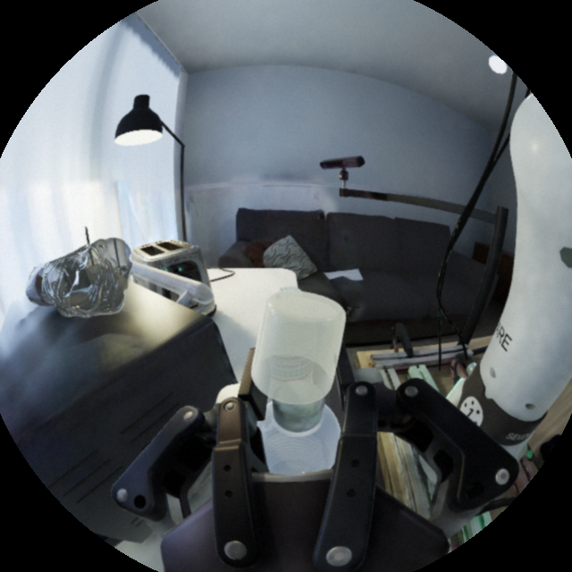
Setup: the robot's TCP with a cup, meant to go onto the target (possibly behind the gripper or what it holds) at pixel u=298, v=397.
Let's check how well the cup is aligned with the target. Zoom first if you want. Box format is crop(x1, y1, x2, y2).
crop(210, 280, 370, 440)
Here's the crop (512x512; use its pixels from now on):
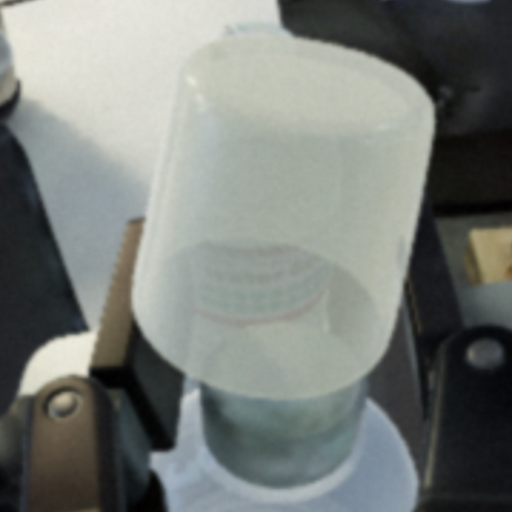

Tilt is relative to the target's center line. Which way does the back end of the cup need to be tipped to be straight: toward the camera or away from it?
The back end needs to be tipped toward the camera.

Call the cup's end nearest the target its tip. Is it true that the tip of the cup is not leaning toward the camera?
No

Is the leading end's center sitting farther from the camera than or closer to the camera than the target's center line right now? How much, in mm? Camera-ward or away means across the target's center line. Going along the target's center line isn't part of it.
3.8 mm farther

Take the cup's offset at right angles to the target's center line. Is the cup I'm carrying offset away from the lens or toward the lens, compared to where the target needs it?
It's offset away from the lens.

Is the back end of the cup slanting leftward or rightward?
It slants rightward.

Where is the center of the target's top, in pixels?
(284, 377)

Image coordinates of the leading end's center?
(262, 306)

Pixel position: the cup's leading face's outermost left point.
(134, 284)

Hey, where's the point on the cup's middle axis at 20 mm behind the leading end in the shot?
(286, 196)

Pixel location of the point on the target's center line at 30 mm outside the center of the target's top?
(294, 243)

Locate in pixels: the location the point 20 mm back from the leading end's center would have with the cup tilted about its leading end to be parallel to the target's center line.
(266, 206)

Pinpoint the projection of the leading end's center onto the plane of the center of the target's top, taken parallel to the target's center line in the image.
(260, 358)
